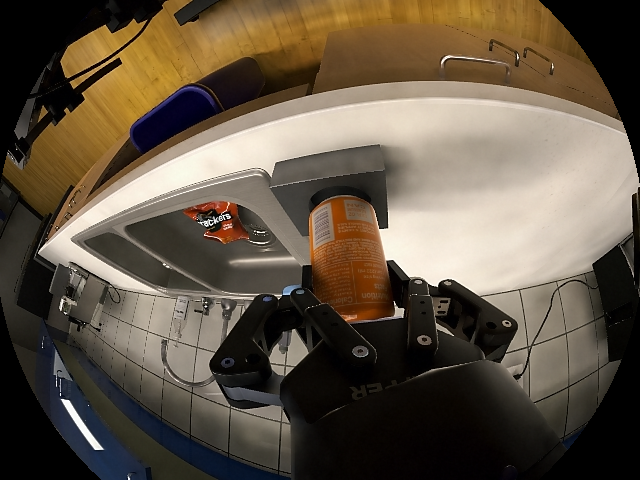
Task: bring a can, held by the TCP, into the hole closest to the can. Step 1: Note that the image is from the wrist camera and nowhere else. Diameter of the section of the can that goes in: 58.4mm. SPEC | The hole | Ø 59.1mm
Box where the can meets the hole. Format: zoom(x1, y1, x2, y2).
zoom(240, 160, 430, 350)
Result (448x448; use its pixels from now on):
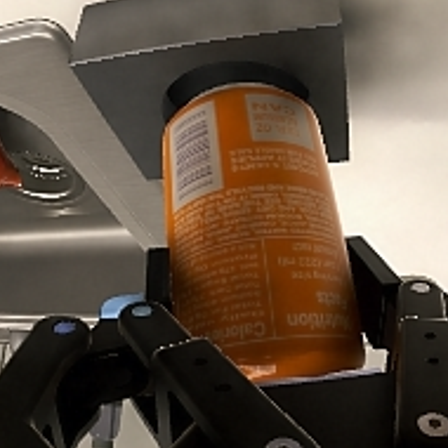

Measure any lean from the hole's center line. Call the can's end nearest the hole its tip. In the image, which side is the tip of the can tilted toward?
Left

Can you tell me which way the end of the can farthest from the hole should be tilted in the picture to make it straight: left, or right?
Left

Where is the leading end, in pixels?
(239, 124)

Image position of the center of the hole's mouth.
(237, 113)

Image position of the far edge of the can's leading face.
(238, 159)

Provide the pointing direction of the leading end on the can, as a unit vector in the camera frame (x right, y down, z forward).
[-0.06, -0.86, 0.51]

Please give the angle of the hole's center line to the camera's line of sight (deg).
52°

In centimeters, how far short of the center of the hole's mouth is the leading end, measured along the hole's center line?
0.54 cm

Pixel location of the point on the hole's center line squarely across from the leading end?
(237, 124)

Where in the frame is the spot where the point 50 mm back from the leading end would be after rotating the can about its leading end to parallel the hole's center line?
(237, 246)
